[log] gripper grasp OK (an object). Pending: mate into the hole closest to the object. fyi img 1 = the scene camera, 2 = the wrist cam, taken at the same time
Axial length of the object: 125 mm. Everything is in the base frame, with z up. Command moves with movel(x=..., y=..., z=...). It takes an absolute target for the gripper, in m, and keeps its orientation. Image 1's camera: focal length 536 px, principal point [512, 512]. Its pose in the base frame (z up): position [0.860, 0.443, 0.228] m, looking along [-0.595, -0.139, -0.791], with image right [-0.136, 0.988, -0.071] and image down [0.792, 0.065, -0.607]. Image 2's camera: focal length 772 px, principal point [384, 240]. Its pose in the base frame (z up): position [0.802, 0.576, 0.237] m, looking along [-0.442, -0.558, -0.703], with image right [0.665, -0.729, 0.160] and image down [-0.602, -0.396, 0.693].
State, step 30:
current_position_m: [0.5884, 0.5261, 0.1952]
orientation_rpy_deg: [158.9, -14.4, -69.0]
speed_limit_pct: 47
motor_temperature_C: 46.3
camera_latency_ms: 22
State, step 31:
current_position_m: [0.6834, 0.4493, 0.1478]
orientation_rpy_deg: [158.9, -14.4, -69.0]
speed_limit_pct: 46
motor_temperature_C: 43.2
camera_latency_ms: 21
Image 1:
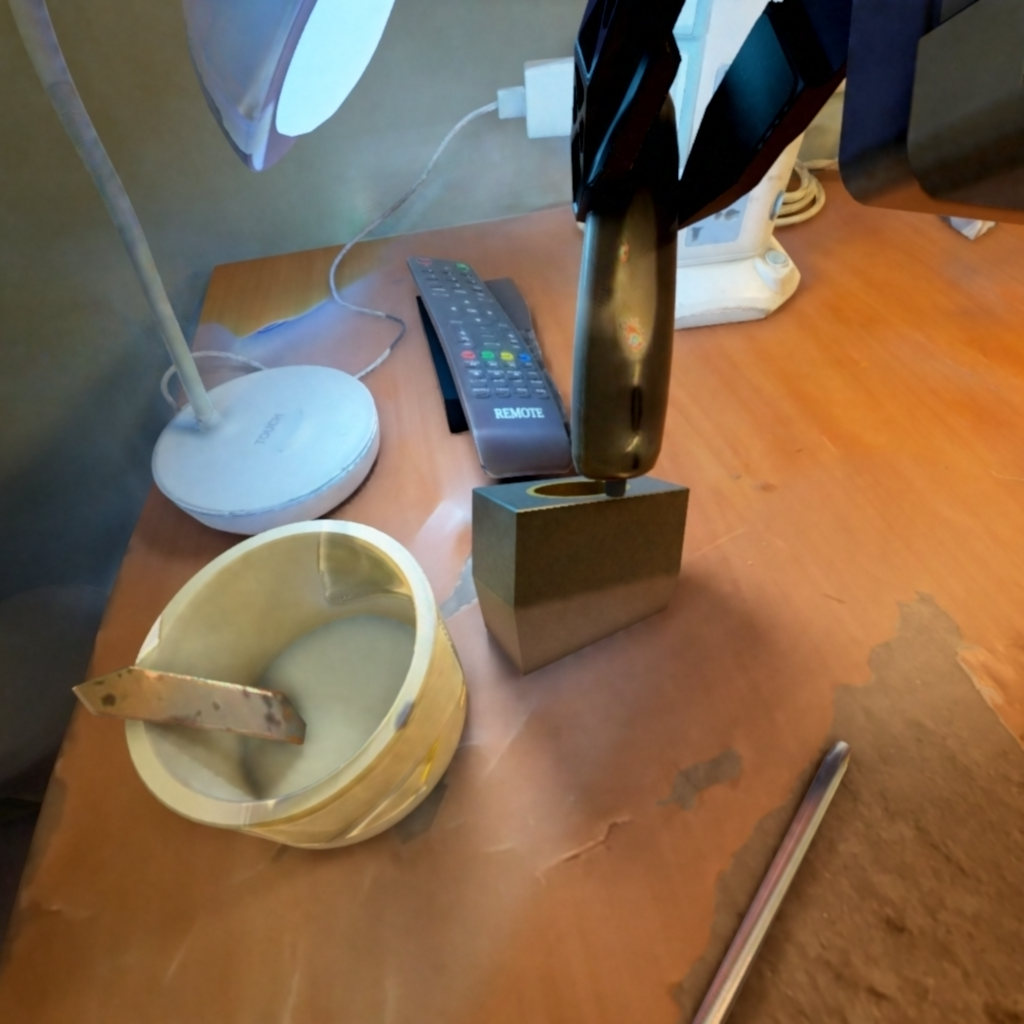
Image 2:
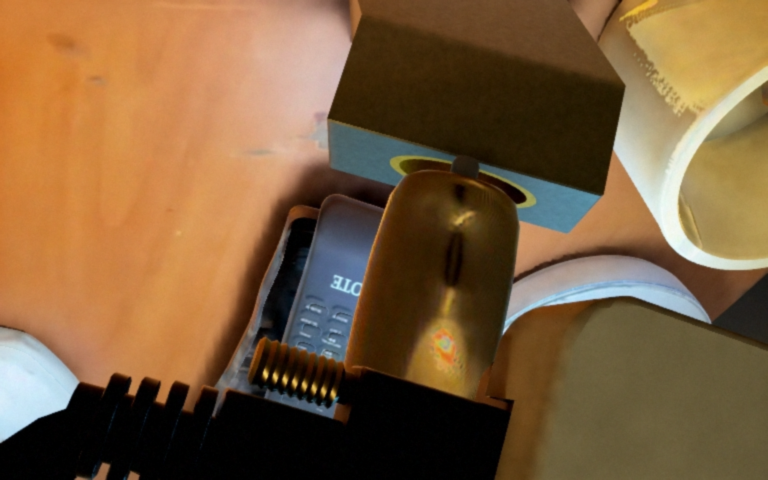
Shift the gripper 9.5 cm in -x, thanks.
movel(x=0.5884, y=0.4493, z=0.1478)
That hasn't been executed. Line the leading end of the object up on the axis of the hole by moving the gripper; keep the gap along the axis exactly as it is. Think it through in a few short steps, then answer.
Now at [0.6834, 0.4493, 0.1478]
Move by [-0.0114, -0.0126, -0.0084]
x: 0.6834 - 0.0114 = 0.6720
y: 0.4493 - 0.0126 = 0.4367
z: 0.1478 - 0.0084 = 0.1394
Answer: movel(x=0.6720, y=0.4367, z=0.1394)
